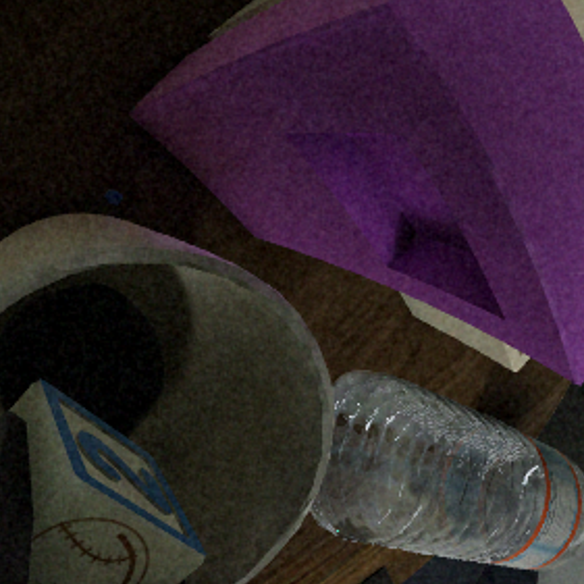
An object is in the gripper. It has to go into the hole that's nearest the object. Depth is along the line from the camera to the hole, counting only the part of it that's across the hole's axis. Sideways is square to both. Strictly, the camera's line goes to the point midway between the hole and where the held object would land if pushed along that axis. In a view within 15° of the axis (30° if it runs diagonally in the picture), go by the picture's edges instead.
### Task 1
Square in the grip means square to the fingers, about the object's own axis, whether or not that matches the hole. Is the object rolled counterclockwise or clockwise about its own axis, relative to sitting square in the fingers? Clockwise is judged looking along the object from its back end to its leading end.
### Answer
clockwise
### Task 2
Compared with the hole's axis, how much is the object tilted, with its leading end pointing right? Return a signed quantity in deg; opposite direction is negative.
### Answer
0
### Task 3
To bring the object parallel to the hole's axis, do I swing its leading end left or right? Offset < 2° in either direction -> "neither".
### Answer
neither
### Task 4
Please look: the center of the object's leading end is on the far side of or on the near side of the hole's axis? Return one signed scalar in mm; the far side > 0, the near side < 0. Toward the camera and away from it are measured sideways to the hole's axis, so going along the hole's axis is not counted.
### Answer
-6.8
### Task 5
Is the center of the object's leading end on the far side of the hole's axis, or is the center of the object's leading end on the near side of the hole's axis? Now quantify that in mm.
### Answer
near side, 6.8 mm
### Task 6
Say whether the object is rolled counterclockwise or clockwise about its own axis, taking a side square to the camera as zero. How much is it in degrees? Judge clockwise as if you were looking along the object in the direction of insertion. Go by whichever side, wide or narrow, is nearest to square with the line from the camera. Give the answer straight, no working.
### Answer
clockwise, 36°
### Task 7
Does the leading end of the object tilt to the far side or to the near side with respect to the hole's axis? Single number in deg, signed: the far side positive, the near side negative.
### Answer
-1
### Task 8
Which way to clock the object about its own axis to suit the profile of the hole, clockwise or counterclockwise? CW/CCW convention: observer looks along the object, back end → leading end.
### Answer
counterclockwise
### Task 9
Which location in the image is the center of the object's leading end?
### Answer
(121, 463)
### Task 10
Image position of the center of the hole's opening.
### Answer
(393, 215)
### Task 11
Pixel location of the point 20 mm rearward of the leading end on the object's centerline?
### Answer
(44, 542)
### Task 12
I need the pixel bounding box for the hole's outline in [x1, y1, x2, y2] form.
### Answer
[283, 130, 505, 320]
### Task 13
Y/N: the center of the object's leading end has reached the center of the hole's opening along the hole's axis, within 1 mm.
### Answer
no
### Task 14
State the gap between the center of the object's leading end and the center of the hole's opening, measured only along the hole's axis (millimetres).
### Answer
63.1 mm
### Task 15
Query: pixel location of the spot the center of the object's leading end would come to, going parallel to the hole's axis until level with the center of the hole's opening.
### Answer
(390, 190)
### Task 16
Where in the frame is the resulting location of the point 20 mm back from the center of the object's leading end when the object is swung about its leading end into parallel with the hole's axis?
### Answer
(43, 542)
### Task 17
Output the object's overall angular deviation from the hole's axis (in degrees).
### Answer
1°
